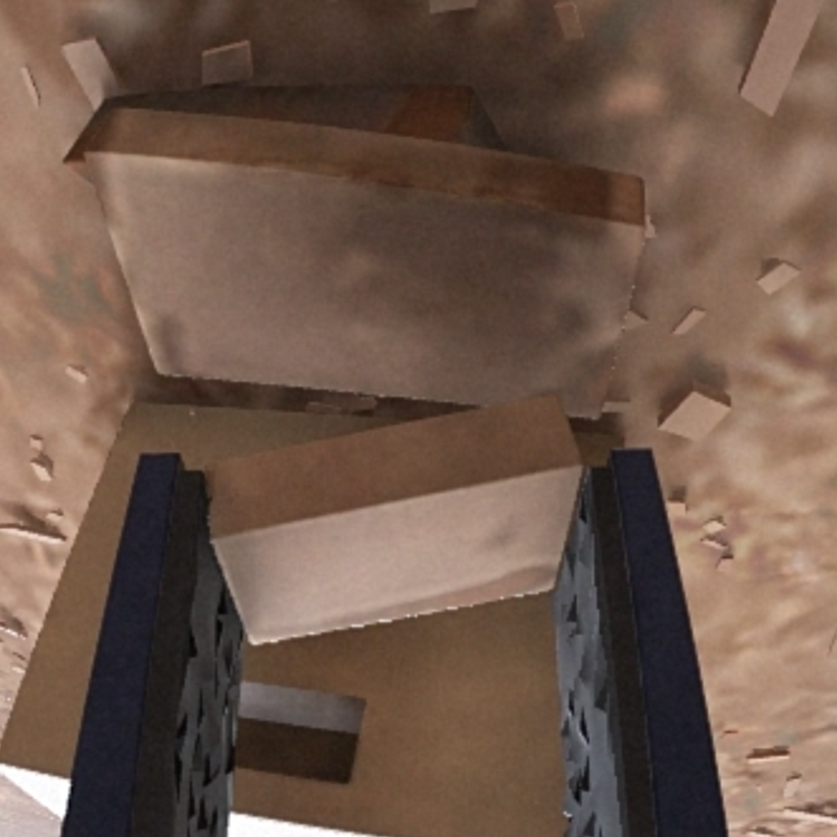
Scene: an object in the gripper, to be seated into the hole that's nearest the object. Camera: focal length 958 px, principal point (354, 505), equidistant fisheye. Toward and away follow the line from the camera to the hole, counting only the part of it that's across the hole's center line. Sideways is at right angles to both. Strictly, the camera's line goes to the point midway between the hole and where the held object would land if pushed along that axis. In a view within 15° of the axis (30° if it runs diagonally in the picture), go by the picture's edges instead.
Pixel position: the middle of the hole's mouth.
(220, 720)
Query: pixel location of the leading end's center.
(398, 587)
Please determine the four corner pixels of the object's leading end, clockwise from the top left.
(246, 584), (536, 526), (554, 589), (254, 649)
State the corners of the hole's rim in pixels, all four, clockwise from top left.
(107, 660), (367, 698), (349, 785), (81, 738)
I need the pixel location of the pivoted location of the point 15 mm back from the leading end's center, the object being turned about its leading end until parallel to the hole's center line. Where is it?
(384, 509)
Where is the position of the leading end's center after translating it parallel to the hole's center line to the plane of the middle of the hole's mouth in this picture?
(415, 684)
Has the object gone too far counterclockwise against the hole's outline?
Yes
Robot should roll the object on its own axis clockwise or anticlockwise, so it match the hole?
clockwise
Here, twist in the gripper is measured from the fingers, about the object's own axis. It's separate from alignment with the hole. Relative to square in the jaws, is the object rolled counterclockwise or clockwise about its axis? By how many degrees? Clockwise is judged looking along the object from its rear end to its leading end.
10.2° counterclockwise
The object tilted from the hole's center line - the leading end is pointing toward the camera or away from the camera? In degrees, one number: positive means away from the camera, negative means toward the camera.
3.1
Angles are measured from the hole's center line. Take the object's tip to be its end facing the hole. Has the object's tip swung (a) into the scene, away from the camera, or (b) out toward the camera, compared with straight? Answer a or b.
a
